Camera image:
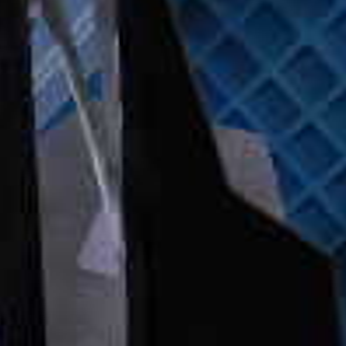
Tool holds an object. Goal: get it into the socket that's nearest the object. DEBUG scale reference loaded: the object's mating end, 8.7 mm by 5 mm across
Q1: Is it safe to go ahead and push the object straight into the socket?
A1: Not yet. Swing the object's back end 3° right and 4° away from the camera, pivoting on its leading end. Twist it 33° clockwise, as seen from its back end. Then guide it straight in.
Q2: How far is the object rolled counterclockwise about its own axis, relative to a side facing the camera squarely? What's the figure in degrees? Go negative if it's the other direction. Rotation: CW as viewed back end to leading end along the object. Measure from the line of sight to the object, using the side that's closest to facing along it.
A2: 5
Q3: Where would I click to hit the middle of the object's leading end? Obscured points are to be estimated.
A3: [123, 219]
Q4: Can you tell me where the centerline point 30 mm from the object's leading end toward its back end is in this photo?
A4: [89, 40]
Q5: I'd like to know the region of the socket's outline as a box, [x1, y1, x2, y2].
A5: [74, 182, 178, 284]
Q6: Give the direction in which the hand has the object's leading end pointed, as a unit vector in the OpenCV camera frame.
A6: [0.18, 0.51, 0.84]
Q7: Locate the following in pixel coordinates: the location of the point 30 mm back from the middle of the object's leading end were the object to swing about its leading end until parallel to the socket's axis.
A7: [104, 21]
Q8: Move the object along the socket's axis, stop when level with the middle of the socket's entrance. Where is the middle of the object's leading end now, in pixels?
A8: [124, 230]
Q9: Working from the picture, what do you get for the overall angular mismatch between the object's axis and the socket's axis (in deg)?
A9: 5°
